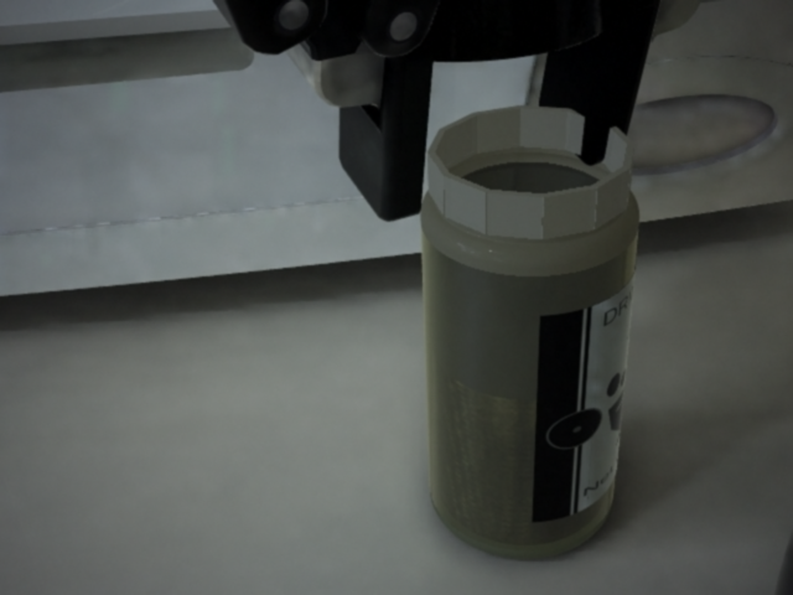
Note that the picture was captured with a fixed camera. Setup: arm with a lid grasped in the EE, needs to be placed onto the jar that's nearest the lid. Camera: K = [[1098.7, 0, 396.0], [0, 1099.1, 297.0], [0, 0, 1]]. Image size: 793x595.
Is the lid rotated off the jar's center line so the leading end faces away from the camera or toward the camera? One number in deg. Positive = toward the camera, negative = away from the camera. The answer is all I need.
6

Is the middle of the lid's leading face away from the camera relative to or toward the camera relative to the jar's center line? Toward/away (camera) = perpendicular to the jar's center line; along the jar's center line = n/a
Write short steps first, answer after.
Leading end at [485, 28], jar at [530, 147]
Gap along the axis ≈ 20.6 mm
Pushed straight on, it lands at [485, 130]
Its miss has a component of 16.9 px away from the camera
Scale that way ≈ 2.3 px/mm
Offset = 16.9 / 2.3 = 7.3 mm
So: Away

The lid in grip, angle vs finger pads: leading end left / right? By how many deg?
0°
